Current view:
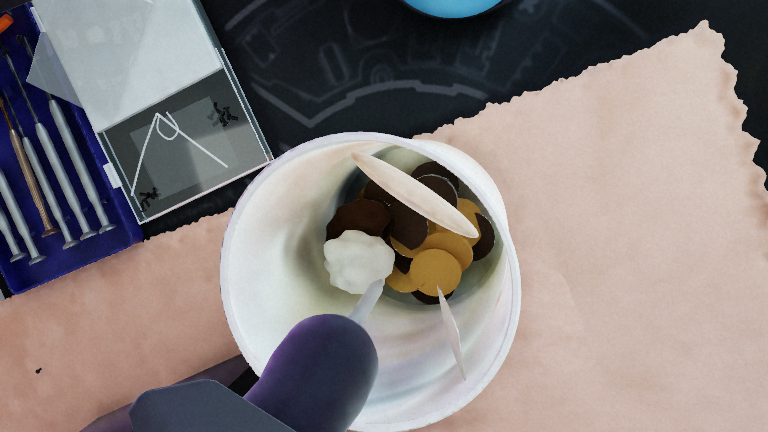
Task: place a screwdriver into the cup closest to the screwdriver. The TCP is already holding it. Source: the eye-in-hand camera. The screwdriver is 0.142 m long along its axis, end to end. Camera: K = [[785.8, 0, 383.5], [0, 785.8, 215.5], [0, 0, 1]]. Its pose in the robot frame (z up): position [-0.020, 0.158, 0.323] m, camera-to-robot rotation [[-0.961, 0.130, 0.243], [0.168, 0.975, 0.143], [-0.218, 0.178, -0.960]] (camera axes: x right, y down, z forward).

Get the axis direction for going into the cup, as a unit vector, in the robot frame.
[0.00, 0.00, -1.00]
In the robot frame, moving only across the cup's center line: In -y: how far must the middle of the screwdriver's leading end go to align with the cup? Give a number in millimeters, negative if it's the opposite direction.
-4.5
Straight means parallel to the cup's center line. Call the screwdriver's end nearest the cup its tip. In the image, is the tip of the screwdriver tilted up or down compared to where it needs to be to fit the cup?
up
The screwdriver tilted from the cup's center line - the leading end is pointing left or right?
Left
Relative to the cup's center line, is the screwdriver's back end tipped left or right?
Right
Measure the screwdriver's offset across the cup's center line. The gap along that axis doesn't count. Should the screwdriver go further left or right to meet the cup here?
left
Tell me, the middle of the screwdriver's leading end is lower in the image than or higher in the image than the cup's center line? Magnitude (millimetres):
6.0 mm higher
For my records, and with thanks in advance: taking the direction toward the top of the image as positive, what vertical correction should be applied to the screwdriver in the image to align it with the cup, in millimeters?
-6.0 mm
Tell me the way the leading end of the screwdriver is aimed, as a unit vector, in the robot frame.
[0.03, -0.04, -1.00]
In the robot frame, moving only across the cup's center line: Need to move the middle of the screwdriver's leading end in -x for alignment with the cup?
No
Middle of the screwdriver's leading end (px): (381, 280)
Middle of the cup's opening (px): (363, 288)
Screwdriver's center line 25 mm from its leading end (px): (362, 309)
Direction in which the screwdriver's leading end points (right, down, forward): [0.18, -0.21, 0.96]
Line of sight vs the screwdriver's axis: 20.1°
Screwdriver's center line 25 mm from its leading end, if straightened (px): (359, 306)
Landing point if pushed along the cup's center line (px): (389, 270)
